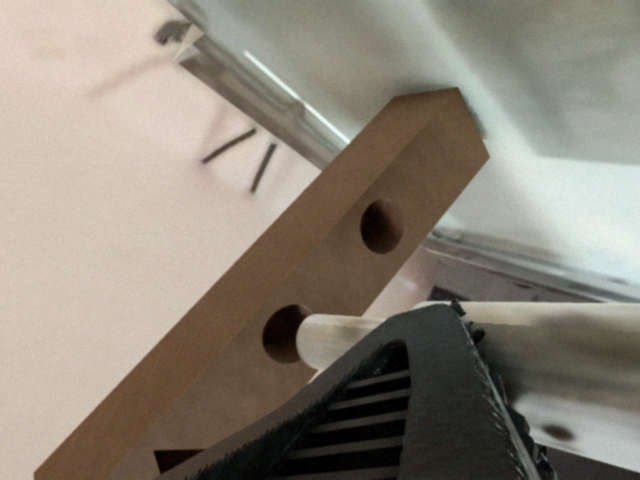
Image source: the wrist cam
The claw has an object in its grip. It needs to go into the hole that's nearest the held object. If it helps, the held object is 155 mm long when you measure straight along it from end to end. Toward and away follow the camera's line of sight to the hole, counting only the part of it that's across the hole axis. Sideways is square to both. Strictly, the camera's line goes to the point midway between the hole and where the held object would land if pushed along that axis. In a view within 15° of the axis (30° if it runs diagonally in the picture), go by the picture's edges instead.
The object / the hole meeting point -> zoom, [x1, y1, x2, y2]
[240, 230, 410, 400]
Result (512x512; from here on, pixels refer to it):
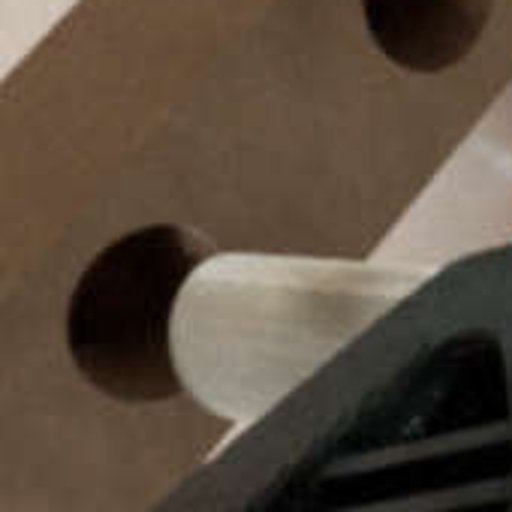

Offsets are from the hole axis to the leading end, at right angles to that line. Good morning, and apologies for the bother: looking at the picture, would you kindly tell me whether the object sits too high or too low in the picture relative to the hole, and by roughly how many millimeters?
Too high, by 2.9 mm

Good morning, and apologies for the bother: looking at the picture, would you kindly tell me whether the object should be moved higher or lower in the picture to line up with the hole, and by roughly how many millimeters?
Lower, by 2.9 mm

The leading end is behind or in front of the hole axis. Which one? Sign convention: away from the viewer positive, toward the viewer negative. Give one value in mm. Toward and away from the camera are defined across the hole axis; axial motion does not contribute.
-8.9

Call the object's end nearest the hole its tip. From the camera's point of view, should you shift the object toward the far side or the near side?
The far side

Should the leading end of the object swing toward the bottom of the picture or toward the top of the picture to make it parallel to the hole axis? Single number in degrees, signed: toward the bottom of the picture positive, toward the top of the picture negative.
-13.8
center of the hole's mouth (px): (152, 315)
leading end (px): (234, 335)
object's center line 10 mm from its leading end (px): (296, 343)
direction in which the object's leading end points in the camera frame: [-0.59, 0.10, 0.80]
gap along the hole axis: 25.5 mm
